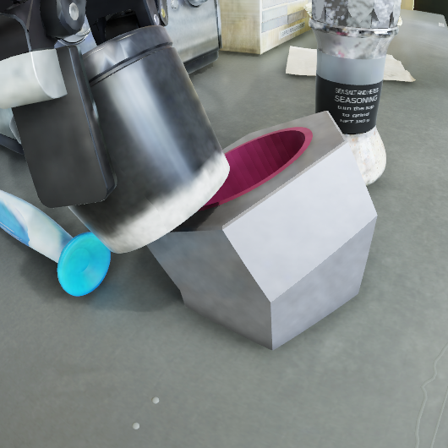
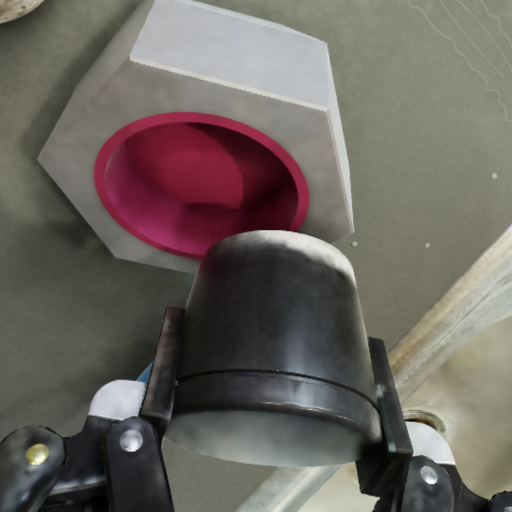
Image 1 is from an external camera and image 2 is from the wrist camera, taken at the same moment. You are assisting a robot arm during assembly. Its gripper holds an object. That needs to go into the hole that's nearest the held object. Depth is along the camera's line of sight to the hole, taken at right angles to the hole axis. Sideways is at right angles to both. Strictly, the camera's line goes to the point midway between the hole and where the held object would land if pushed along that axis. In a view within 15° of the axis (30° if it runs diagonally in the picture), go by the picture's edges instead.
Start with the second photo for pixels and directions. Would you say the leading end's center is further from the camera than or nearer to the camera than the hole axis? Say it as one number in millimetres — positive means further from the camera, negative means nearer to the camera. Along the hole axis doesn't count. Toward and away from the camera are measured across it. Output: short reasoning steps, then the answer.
The second photo: leading end at (275, 273), hole at (201, 198)
The first photo: leading end at (168, 205), hole at (239, 165)
Let g be the gap along the axis, d the offset away from the second photo's camera, and s the offset to the right in the second photo
s ≈ 26.0 mm
In the second photo it looks 19.1 mm out along the axis: 0.75 g + 0.66 d - 0.08 s = 19.1
In the first photo it looks -28.0 mm across the axis (right is positive): -0.99 d - 0.11 s = -28.0
Solving: g = 5.9 mm, d = 25.4 mm
Answer: +25.4
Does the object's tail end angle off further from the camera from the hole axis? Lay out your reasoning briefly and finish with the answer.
If it were straight, the object would be seen about 56° from end-on
It's seen about 59° from end-on
Its tail end leans 59 - 56 = 3° further from the camera, so its leading end points nearer to the camera
Answer: yes
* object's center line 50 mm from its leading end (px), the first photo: (88, 77)
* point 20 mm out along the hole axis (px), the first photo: (216, 121)
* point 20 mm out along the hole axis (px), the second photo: (190, 252)
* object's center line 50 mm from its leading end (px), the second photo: (264, 436)
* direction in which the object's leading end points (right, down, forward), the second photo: [0.10, -0.77, 0.63]
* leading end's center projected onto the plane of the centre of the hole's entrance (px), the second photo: (276, 258)
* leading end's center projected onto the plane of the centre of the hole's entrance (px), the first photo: (177, 220)
